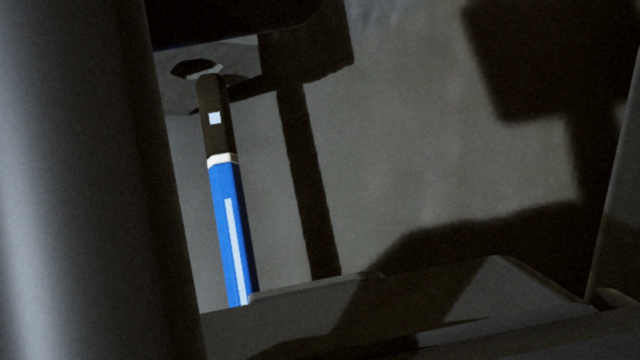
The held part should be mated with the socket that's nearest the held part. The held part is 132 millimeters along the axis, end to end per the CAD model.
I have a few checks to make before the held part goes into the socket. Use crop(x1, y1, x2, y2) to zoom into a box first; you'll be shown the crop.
crop(120, 30, 260, 170)
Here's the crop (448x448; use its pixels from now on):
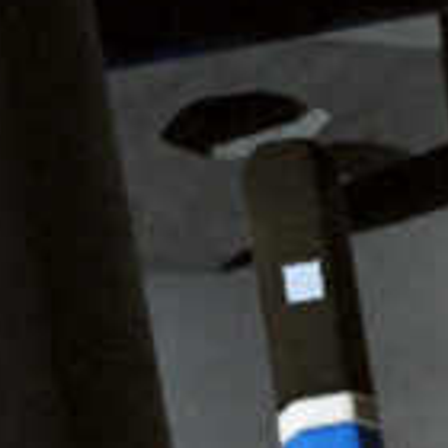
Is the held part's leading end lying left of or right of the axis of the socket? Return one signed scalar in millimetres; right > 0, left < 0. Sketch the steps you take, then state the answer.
Leading end at (285, 146), socket at (244, 126)
Gap along the axis ≈ 1.5 mm
Pushed straight in, it lands at (283, 129)
Its miss has a component of 37.9 px right
Scale that way ≈ 12.22 px/mm
Offset = 37.9 / 12.22 = 3.1 mm
Final answer: 3.1
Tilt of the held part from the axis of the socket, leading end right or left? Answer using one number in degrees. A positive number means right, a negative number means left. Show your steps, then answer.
Leading end at (285, 146)
20 mm back along its center line: (321, 373)
If it were straight, that would be at (316, 375)
The difference has a component of 5.0 px right
At about 12.47 px/mm, that's 5.0 / 12.47 = 0.4 mm
Its tail end leans asin(0.4 / 20) = 1° that way, so its leading end points left
Final answer: -1
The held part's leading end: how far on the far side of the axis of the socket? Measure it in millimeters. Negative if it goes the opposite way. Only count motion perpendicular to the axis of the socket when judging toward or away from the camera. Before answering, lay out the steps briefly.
Leading end at (285, 146), socket at (244, 126)
Gap along the axis ≈ 1.5 mm
Pushed straight in, it lands at (283, 129)
Its miss has a component of 7.8 px away from the camera
Scale that way ≈ 4.79 px/mm
Offset = 7.8 / 4.79 = 1.6 mm
Final answer: 1.6
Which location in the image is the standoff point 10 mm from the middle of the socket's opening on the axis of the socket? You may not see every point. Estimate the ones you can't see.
(259, 240)
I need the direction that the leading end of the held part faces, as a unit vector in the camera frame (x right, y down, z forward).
[-0.18, -0.95, 0.24]
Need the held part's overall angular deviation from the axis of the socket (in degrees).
2°
